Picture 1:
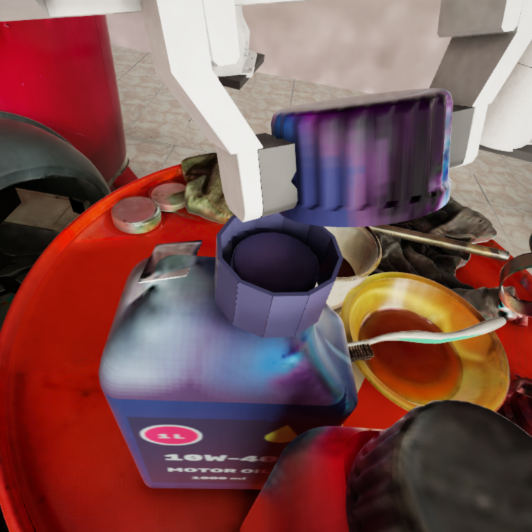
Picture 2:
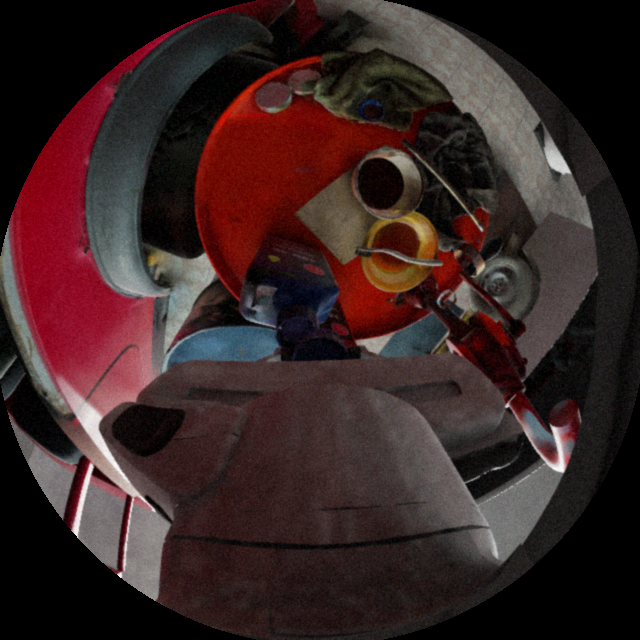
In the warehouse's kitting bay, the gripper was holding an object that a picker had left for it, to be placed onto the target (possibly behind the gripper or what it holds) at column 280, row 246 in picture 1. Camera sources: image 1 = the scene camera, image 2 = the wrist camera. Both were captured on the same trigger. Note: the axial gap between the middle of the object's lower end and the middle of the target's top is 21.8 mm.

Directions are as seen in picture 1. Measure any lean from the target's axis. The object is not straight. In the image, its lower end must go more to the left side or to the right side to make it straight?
left
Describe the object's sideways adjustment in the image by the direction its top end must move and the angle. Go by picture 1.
Right, 20°
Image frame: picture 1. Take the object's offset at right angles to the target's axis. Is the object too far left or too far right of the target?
right
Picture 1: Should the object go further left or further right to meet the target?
left
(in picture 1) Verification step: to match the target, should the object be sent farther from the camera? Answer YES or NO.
NO
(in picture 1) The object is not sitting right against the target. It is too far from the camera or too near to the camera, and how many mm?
Too far from the camera, by 6.8 mm.
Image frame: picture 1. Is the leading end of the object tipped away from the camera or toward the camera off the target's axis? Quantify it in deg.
16° toward
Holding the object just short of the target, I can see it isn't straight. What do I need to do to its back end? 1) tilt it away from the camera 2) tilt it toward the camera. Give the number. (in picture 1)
2
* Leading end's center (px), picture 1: (358, 197)
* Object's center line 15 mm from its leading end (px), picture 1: (357, 144)
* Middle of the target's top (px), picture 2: (297, 336)
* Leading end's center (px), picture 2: (320, 355)
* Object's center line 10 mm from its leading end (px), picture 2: (320, 359)
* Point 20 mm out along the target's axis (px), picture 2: (298, 350)
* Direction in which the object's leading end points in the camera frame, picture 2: [-0.01, -0.16, 0.99]
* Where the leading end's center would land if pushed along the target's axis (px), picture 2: (318, 339)
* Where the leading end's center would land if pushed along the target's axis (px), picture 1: (337, 249)
